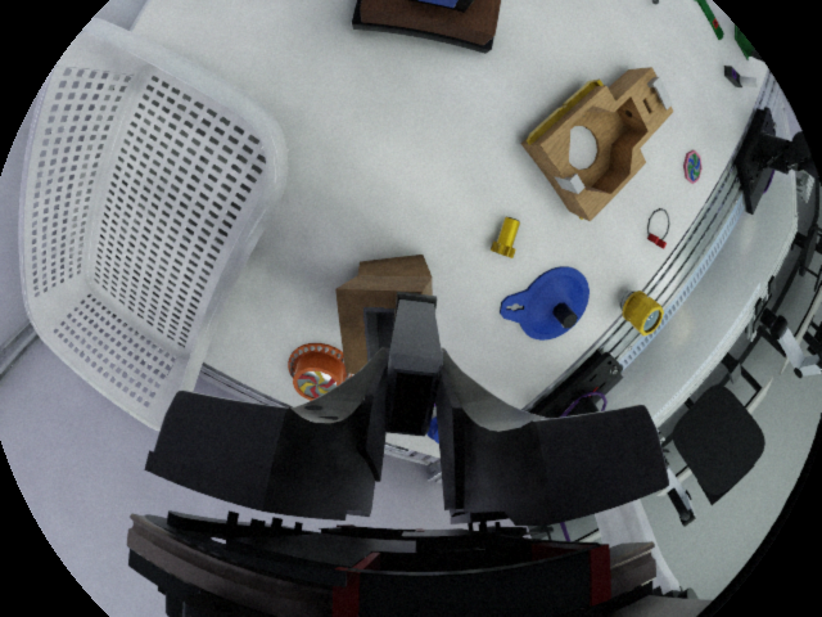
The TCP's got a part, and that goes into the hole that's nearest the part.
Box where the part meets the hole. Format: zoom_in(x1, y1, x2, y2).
zoom_in(270, 170, 540, 440)
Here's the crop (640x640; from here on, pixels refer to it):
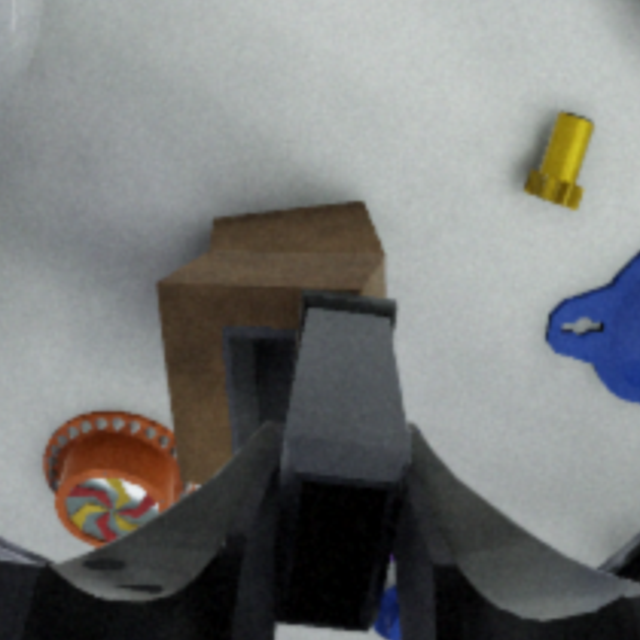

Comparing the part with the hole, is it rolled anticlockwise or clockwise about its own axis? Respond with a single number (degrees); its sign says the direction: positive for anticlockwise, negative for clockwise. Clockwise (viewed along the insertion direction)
-8

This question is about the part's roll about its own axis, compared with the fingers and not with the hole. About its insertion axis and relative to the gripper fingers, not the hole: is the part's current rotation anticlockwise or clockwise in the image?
clockwise

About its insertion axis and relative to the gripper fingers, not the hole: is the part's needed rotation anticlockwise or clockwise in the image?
anticlockwise

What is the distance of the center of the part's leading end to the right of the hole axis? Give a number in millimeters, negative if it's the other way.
21.7

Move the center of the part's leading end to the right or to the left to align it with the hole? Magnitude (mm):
21.7 mm left

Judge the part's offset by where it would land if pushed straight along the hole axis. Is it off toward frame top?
Yes

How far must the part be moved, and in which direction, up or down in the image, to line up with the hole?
21.3 mm down

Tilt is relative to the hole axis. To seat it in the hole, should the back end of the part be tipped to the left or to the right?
left

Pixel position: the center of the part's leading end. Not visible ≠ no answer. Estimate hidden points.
[340, 364]

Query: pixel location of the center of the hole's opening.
[279, 408]

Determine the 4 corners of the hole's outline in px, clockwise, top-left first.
[228, 336], [324, 341], [329, 476], [240, 466]

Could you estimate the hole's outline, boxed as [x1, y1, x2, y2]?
[228, 336, 329, 476]

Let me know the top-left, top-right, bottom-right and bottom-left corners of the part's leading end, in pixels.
[302, 287], [396, 299], [374, 436], [287, 425]

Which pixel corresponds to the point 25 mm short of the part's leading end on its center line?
[339, 402]

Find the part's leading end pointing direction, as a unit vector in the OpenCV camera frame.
[0.02, -0.32, 0.95]

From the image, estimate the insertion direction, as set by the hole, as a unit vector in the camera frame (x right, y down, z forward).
[0.22, -0.33, 0.92]

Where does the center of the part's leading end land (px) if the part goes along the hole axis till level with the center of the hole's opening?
[348, 350]

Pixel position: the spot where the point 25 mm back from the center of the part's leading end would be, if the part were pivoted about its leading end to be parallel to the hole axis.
[318, 403]
